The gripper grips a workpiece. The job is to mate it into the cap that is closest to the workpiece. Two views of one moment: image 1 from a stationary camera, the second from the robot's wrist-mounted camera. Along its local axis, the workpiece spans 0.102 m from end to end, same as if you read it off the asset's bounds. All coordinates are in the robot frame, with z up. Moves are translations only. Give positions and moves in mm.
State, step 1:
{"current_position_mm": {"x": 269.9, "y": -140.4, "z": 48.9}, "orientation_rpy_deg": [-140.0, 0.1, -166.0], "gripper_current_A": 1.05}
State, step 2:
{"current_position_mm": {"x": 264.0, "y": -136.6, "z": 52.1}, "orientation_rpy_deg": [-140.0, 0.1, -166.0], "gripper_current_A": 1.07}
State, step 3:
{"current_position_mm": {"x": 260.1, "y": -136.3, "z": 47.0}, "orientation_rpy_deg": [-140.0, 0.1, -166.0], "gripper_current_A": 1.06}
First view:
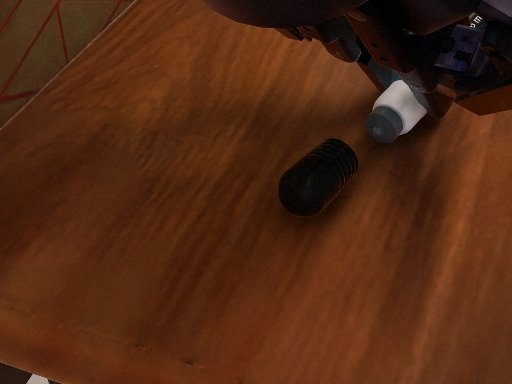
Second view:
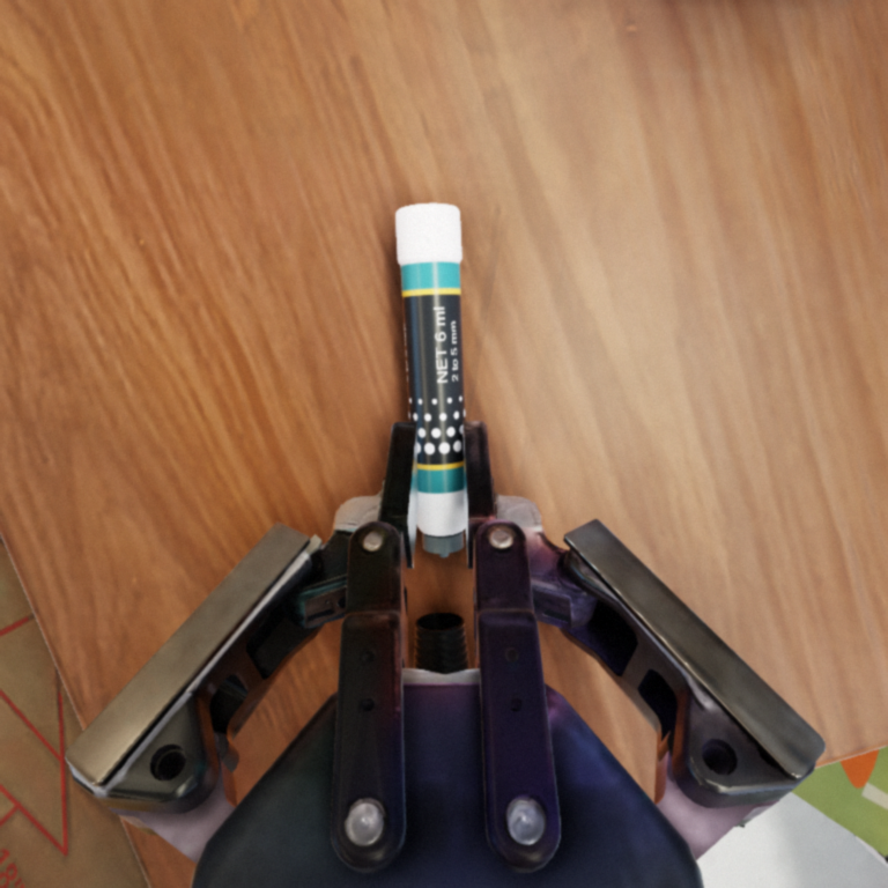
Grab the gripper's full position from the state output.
{"x": 260.1, "y": -136.3, "z": 47.0}
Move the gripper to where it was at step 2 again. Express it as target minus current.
{"x": 3.9, "y": -0.3, "z": 5.1}
